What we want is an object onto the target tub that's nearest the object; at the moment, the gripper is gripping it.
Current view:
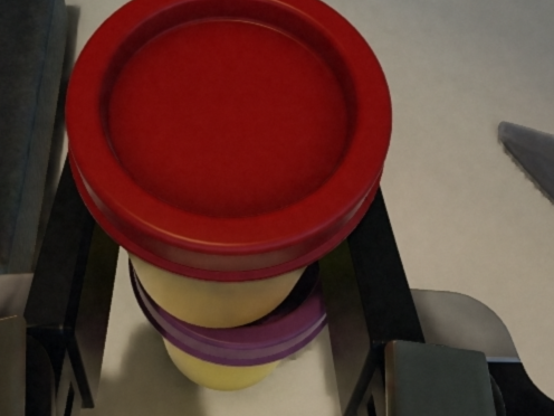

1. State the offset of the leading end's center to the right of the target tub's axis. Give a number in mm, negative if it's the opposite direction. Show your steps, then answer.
Leading end at (217, 240), target tub at (238, 238)
Gap along the axis ≈ 4.0 mm
Pushed straight on, it lands at (216, 248)
Its miss has a component of 20.5 px left
Scale that way ≈ 4.64 px/mm
Offset = 20.5 / 4.64 = 4.4 mm
So: -4.4
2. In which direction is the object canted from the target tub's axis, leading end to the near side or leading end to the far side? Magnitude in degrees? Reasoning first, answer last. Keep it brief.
If it were straight, the object would be seen about 26° from end-on
It's seen about 19° from end-on
Its top leans 26 - 19 = 7° to the near side, so its leading end points to the far side
So: Far side, 7°
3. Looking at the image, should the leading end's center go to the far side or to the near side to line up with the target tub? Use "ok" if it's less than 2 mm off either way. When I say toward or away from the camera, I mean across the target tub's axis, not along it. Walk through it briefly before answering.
Leading end at (217, 240), target tub at (238, 238)
Gap along the axis ≈ 4.0 mm
Pushed straight on, it lands at (216, 248)
Its miss has a component of 13.4 px to the near side
Scale that way ≈ 4.22 px/mm
Offset = 13.4 / 4.22 = 3.2 mm
So: Far side
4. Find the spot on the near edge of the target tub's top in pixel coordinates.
(226, 347)
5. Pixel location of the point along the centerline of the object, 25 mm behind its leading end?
(221, 193)
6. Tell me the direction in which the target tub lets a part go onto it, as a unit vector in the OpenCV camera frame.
[-0.02, 0.59, 0.80]
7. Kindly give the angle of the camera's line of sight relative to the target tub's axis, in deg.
27°
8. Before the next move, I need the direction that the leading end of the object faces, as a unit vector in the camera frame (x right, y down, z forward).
[0.00, 0.49, 0.87]
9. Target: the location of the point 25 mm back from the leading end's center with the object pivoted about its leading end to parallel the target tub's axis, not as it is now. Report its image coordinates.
(223, 176)
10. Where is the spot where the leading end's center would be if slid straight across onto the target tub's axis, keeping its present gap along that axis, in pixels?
(240, 230)
